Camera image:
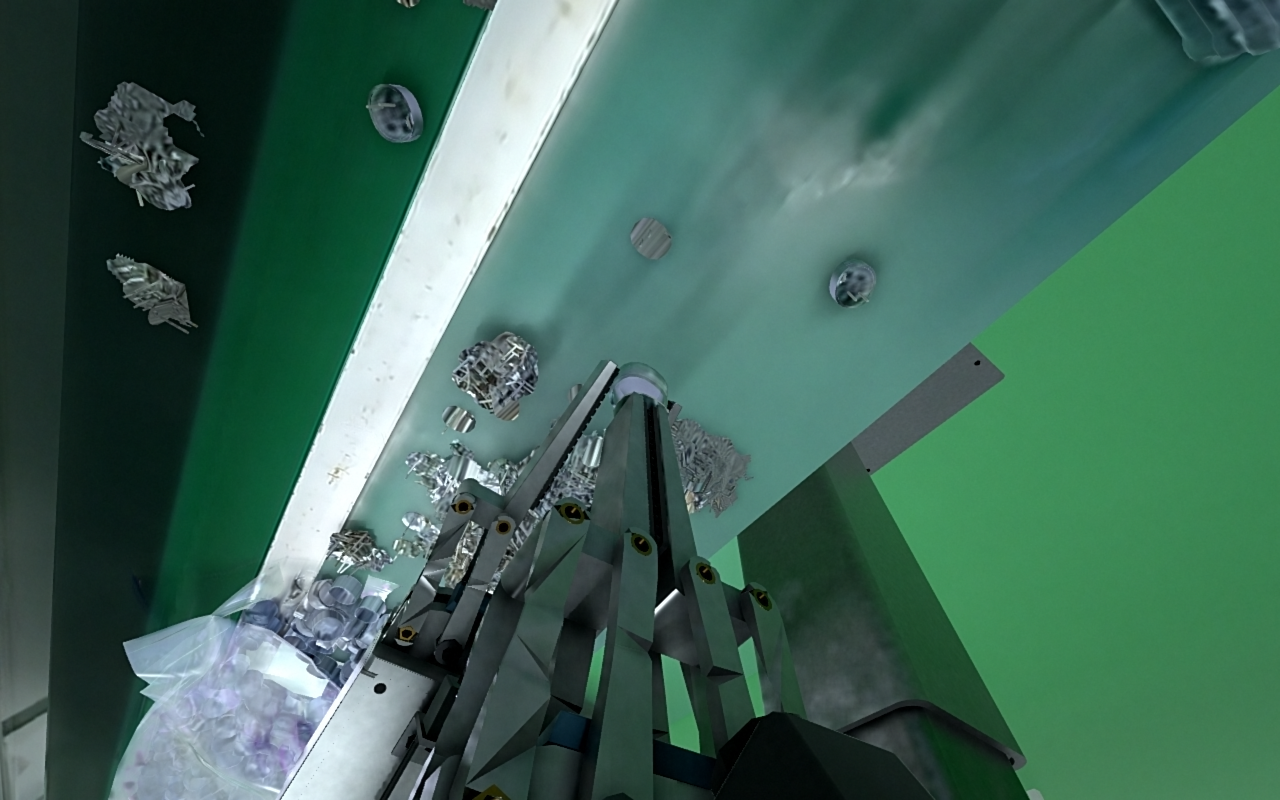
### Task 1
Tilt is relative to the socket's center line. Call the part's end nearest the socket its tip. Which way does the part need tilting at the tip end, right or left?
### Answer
Right
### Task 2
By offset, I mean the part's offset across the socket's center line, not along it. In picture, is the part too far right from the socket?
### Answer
Yes
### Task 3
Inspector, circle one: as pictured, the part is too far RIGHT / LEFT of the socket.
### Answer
Right
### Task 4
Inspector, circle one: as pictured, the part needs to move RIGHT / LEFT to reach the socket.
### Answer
Left
